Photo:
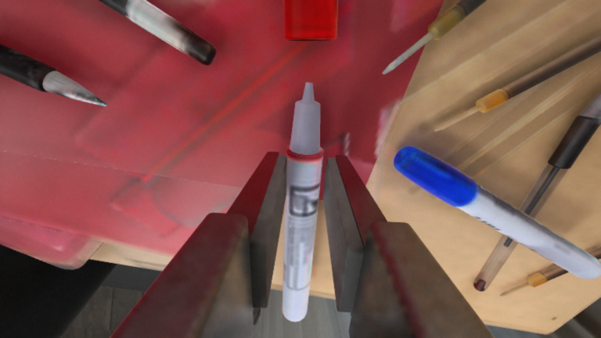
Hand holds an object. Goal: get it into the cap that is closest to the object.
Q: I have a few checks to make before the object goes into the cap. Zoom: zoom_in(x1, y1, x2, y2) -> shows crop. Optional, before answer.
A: zoom_in(210, 0, 410, 200)
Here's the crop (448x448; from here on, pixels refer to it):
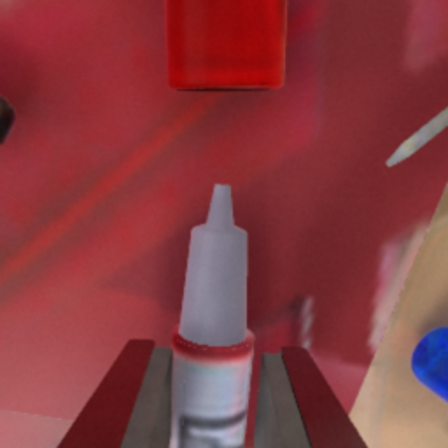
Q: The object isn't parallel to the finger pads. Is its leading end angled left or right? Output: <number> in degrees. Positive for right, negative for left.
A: 1
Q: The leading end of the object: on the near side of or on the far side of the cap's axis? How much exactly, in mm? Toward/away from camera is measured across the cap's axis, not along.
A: Hard to tell from this view: somewhere between 20.0 mm to the near side and 11.0 mm to the far side. I'd look again from closer, or from another side.
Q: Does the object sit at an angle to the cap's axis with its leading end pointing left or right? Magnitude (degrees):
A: right, 4 deg
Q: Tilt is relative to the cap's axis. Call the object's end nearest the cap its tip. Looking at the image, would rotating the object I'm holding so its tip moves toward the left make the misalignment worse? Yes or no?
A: No
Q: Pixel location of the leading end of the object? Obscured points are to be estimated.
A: (222,185)
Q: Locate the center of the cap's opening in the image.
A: (225,89)
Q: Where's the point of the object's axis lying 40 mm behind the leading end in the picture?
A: (205,411)
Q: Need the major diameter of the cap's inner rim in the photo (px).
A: 98 px
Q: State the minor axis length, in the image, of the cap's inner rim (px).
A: 3 px
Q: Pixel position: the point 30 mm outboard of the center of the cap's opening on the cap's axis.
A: (222,296)
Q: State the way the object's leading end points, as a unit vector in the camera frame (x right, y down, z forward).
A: [0.06, -0.90, -0.43]
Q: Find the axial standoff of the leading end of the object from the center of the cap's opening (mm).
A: 12.8 mm
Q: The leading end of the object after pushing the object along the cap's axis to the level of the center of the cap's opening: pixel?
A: (223,90)
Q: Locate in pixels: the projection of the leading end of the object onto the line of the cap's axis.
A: (223,186)
